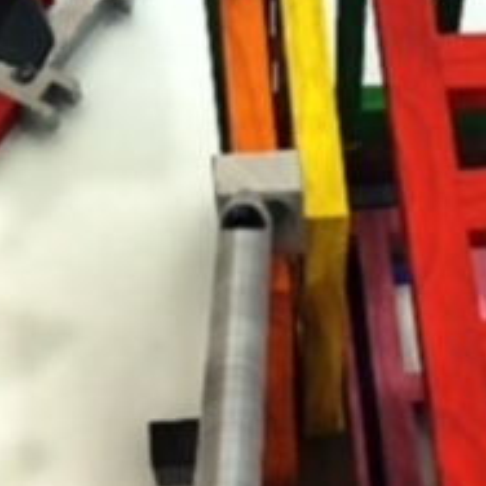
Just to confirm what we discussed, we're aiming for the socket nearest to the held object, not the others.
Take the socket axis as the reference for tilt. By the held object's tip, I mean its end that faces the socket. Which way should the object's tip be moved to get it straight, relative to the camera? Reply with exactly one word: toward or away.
toward
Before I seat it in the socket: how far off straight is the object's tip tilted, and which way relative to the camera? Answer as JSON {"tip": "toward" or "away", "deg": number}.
{"tip": "away", "deg": 20}
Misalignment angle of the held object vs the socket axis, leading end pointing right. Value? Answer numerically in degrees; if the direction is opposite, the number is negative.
5
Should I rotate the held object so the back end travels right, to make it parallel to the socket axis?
Yes
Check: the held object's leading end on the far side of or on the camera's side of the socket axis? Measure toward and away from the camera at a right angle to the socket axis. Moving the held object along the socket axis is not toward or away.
Camera's side
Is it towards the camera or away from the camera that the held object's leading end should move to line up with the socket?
Away
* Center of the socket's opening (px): [261, 219]
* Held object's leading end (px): [246, 201]
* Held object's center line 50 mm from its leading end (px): [231, 424]
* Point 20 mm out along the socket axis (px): [270, 326]
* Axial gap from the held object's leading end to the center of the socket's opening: 0.50 cm
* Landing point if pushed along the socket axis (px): [244, 174]
